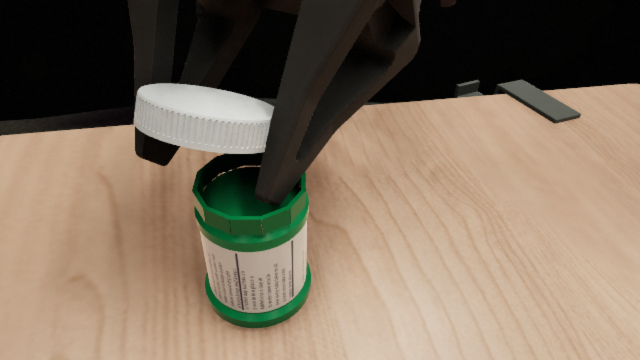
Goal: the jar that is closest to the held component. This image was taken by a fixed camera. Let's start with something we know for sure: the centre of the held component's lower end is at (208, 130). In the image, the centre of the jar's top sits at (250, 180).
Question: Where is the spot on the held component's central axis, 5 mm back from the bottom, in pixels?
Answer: (210, 114)
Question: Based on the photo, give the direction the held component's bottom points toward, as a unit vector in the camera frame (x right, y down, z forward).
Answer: [-0.21, 0.93, 0.31]
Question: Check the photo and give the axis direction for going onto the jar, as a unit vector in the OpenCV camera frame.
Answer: [-0.03, 0.77, 0.63]
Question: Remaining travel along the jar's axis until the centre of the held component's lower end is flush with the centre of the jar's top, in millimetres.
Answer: 16.0 mm
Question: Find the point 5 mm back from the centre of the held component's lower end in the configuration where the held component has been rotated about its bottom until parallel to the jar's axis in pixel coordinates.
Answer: (206, 116)
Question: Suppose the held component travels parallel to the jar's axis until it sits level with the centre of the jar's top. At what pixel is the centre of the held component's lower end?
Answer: (214, 173)
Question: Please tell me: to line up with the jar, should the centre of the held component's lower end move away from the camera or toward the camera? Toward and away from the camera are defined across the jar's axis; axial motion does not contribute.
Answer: Toward
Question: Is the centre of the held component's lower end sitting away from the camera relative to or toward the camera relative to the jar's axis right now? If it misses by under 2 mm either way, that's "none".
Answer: Away
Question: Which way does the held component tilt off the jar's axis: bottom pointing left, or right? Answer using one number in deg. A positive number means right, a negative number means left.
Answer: -15
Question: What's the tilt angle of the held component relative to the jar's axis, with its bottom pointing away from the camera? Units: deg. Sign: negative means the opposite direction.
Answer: -18
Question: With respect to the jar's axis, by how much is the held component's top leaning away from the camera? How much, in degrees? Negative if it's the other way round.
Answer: 18
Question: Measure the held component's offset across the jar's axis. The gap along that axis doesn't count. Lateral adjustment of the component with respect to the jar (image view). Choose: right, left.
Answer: Right
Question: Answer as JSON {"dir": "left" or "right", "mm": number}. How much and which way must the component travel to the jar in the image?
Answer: {"dir": "right", "mm": 10.8}
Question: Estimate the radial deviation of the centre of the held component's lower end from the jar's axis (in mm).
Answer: 12.2
